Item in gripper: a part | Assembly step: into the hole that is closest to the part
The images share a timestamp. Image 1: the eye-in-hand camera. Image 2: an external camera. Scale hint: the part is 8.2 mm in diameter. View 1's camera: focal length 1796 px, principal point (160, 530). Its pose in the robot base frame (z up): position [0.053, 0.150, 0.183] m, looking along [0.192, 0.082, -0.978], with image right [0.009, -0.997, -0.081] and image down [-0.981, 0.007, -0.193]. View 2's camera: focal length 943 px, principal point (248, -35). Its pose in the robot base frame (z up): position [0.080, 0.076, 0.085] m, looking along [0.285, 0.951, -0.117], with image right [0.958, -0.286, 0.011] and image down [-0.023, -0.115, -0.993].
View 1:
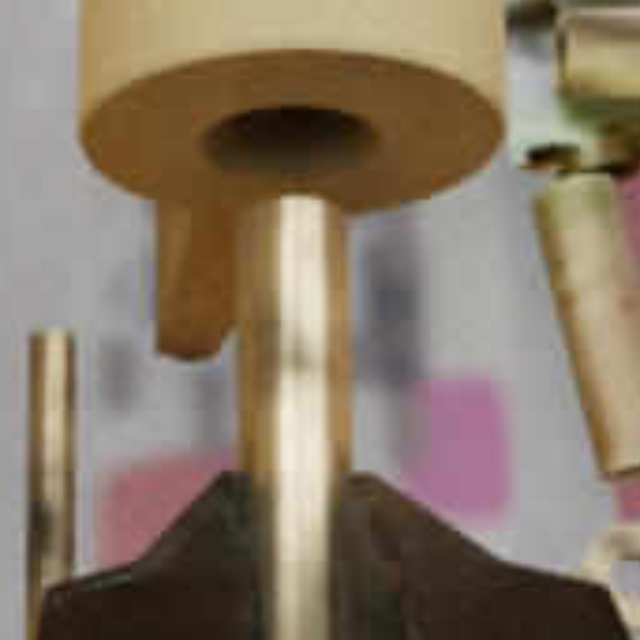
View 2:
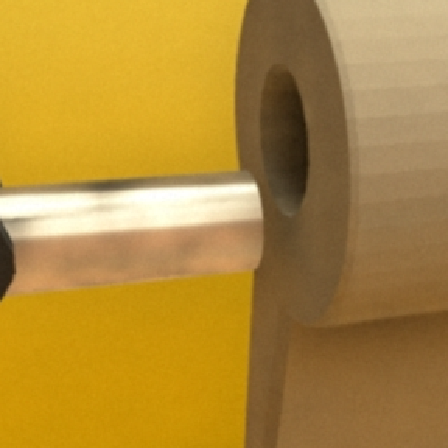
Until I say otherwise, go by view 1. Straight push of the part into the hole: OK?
No. Move the part 7.0 mm toward the viewer. Then guide it straight in.
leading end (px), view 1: (291, 218)
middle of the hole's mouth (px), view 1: (290, 144)
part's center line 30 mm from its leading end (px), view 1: (297, 612)
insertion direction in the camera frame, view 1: [0.01, -0.98, 0.19]
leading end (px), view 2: (248, 219)
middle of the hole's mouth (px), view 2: (282, 138)
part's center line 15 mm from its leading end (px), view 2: (73, 234)
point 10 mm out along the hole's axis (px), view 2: (168, 147)
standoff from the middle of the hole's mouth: 3.0 mm
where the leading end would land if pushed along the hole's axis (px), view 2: (281, 216)
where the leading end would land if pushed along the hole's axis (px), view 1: (291, 181)
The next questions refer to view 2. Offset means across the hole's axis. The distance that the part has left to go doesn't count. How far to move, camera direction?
2.4 mm toward the camera.
